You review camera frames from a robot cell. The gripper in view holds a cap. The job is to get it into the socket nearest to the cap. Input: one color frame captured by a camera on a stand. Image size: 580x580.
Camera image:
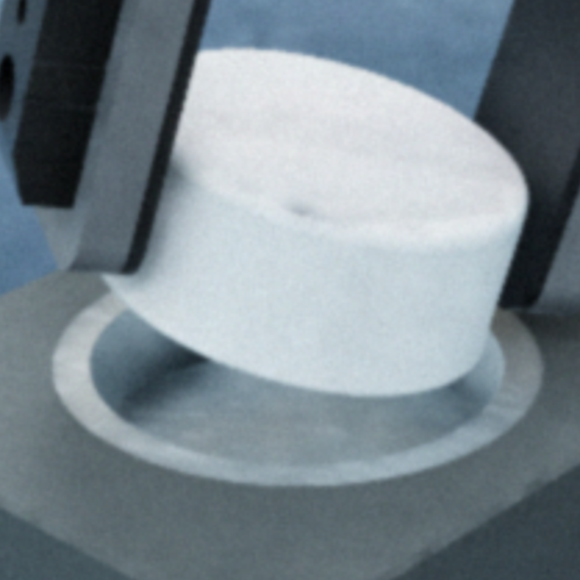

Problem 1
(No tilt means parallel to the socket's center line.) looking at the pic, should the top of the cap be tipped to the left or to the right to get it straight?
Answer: left
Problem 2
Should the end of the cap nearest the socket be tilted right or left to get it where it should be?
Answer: right
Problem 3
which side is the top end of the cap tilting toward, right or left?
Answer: right
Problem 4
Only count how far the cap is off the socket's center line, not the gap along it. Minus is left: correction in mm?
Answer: 1 mm
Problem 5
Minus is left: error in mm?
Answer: -1 mm
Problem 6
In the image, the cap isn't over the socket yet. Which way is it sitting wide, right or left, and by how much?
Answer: Left, 1 mm
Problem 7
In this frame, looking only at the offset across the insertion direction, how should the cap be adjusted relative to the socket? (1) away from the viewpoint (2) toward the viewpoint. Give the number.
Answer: 2
